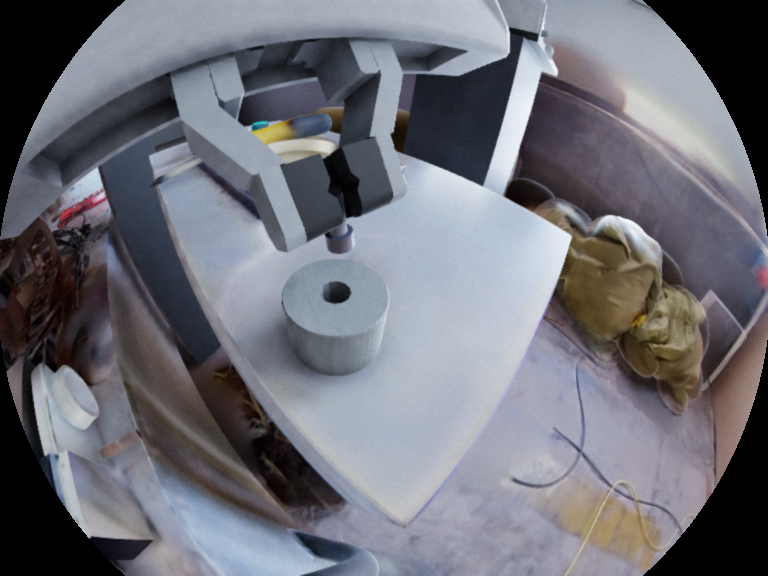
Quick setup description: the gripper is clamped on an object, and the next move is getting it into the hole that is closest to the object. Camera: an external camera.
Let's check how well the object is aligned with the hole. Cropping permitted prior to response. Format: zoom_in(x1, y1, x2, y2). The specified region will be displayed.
zoom_in(260, 160, 430, 330)
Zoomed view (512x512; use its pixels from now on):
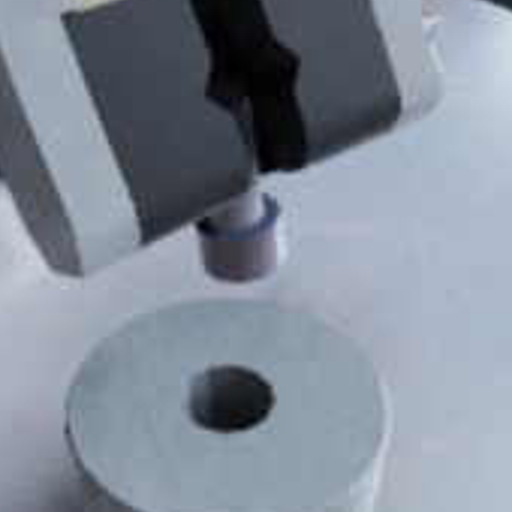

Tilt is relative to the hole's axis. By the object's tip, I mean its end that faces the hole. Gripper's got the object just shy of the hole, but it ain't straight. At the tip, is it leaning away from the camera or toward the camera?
Away

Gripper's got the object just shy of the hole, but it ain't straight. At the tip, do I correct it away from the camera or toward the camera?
Toward

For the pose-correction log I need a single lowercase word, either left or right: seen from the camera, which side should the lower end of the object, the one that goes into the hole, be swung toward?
left

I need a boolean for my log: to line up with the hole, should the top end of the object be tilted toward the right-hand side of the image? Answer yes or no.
yes

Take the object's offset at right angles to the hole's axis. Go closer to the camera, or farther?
Closer.

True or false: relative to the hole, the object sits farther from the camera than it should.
True

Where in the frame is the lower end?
[243, 256]

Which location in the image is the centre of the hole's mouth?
[227, 397]

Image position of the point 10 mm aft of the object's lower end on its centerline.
[229, 166]

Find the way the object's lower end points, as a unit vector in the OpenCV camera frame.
[0.02, 0.67, 0.74]

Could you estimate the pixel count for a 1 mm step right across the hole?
9.6

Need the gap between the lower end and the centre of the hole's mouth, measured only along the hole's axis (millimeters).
15.4

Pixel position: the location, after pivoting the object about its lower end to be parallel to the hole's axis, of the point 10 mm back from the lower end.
[247, 162]

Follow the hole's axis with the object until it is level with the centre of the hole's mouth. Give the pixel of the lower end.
[239, 374]

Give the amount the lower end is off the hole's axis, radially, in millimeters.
3.8
